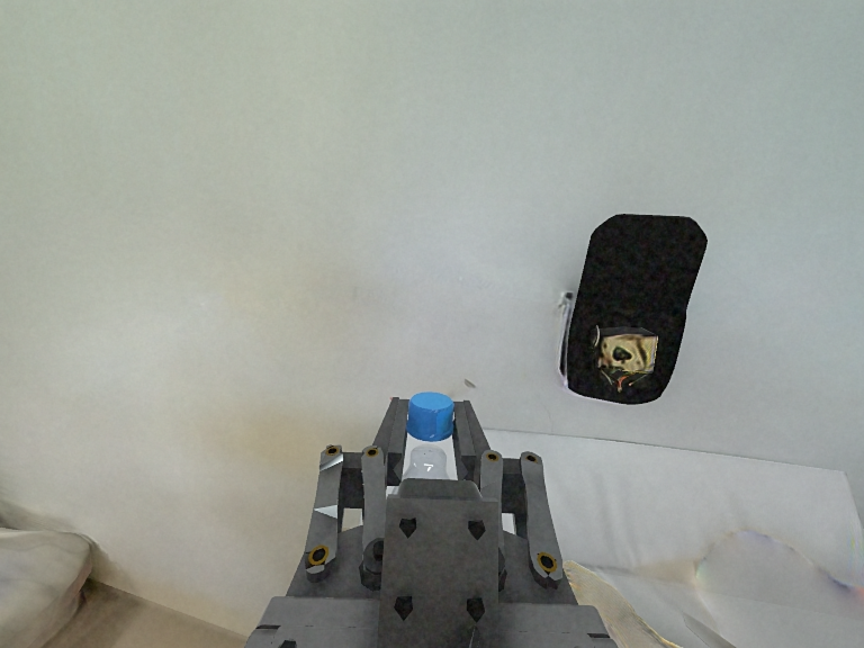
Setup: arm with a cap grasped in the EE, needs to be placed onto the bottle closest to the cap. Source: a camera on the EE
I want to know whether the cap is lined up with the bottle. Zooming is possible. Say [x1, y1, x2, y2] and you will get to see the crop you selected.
[370, 350, 490, 470]
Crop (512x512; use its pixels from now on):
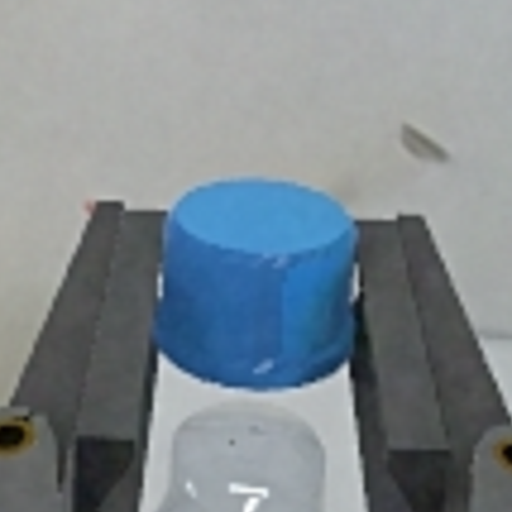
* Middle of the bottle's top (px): [248, 453]
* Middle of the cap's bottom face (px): [254, 333]
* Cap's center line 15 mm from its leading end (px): [259, 247]
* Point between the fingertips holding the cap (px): [256, 271]
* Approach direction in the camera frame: [-0.07, 0.96, 0.26]
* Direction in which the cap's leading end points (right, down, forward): [-0.06, 0.99, 0.15]
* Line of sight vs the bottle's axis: 49°
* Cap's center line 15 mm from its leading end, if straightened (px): [260, 253]
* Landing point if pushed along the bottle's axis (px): [246, 440]
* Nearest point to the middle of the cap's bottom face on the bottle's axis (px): [256, 345]
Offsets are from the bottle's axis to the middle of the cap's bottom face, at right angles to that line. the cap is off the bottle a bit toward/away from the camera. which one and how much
away, 3 mm
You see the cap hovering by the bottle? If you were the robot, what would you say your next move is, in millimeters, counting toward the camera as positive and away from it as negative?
+3 mm
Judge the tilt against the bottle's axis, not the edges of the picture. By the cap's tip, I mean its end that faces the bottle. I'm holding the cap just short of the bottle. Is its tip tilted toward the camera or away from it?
Toward the camera.
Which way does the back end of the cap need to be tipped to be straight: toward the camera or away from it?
The back end needs to be tipped toward the camera.
